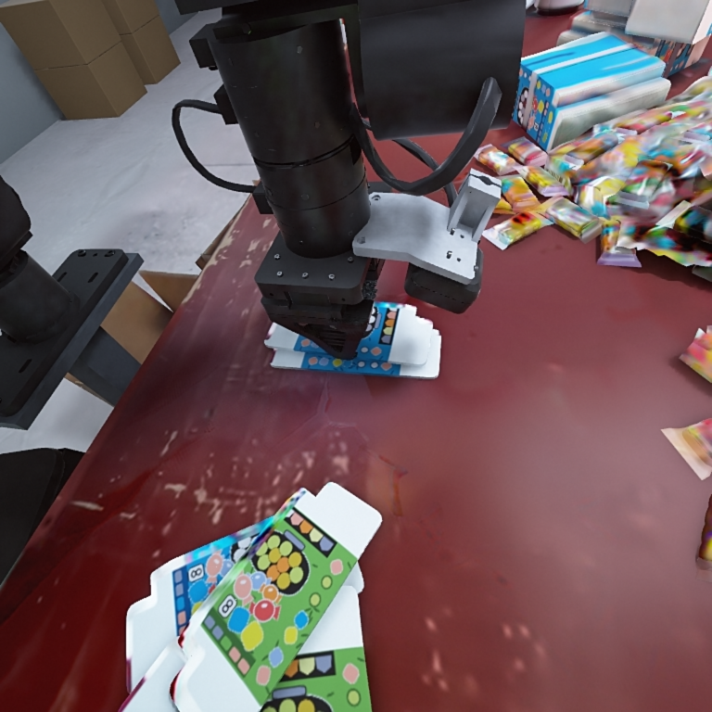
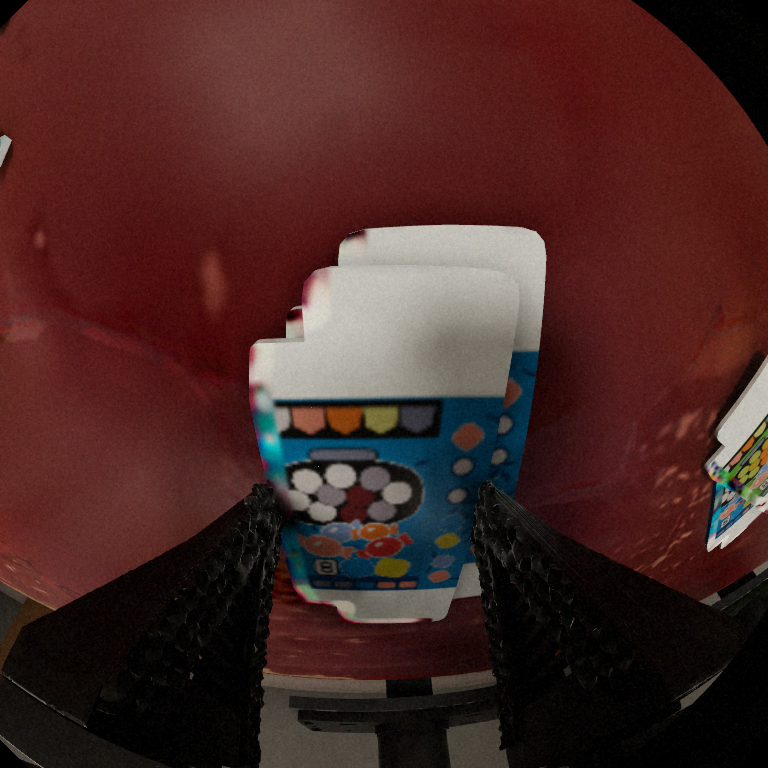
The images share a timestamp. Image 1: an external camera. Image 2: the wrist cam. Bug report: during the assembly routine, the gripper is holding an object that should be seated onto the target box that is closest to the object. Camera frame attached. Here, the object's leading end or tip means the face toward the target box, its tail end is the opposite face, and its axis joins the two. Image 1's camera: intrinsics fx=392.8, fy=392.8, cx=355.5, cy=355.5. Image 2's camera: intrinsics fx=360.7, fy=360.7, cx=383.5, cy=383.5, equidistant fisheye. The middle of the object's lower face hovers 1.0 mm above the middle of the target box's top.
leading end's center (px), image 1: [349, 328]
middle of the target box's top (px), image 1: [355, 340]
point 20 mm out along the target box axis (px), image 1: [351, 325]
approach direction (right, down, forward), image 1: [0.15, 0.57, 0.80]
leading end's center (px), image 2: [375, 511]
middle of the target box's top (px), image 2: [417, 488]
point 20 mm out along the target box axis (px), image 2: [425, 543]
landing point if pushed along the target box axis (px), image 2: [375, 509]
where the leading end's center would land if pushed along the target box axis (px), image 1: [349, 328]
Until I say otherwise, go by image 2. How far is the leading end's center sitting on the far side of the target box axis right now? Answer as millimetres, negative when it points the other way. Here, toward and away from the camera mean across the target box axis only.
+7.1
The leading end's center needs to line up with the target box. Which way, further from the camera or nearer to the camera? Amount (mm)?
nearer, 7.1 mm
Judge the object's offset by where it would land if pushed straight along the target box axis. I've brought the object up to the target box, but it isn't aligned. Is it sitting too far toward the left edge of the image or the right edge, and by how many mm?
The left edge, 12.4 mm
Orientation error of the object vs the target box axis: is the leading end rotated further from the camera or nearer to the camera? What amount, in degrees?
0°
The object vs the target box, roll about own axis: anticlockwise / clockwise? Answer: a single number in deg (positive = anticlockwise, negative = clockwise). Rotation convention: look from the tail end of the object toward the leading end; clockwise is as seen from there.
-4
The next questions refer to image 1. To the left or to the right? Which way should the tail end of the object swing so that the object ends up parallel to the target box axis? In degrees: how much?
0°
